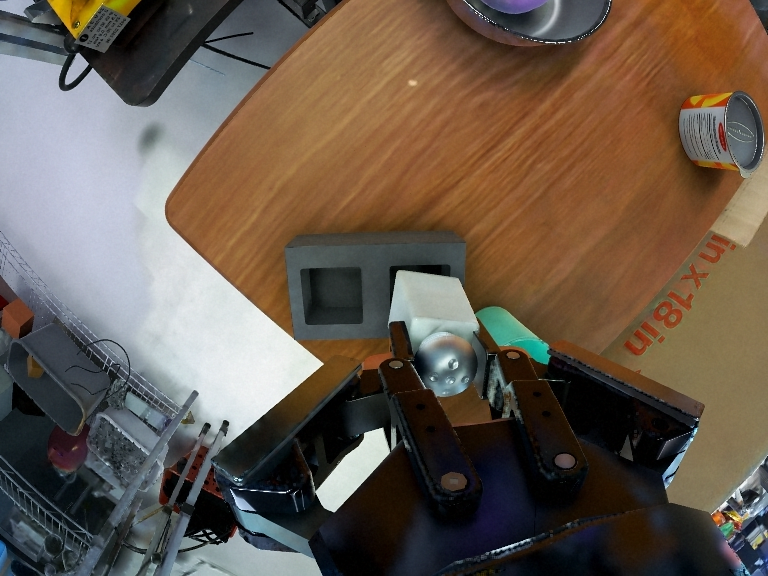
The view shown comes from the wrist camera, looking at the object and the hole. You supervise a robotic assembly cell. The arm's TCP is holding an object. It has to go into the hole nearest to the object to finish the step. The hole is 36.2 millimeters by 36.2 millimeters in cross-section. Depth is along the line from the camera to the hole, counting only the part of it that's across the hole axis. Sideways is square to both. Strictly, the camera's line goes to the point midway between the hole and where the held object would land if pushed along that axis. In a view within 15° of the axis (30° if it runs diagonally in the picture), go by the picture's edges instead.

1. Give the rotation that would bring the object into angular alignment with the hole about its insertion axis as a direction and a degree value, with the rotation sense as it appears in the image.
anticlockwise 10 deg

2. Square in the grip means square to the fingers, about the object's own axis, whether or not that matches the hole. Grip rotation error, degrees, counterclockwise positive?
-10°

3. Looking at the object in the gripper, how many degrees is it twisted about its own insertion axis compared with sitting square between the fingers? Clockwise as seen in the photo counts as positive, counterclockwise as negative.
10°
